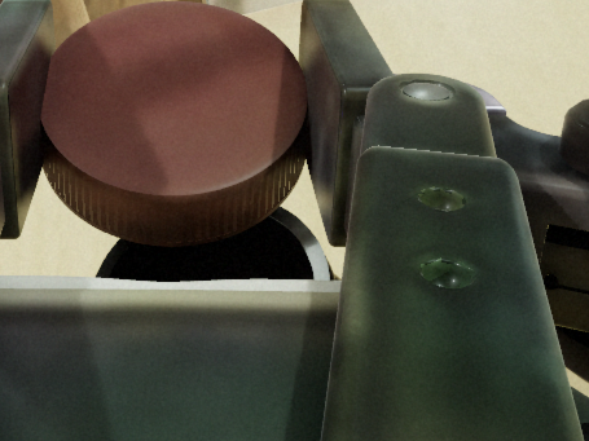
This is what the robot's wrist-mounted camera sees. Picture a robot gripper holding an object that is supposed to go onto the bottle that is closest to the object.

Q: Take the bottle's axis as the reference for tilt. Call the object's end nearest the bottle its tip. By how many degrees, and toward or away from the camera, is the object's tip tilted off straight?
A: 9 degrees, away from the camera.

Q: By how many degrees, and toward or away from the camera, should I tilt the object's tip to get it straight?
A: 9 degrees, toward the camera.

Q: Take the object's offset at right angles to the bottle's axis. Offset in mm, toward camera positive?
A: -22.6 mm

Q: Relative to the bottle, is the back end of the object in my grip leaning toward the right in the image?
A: Yes
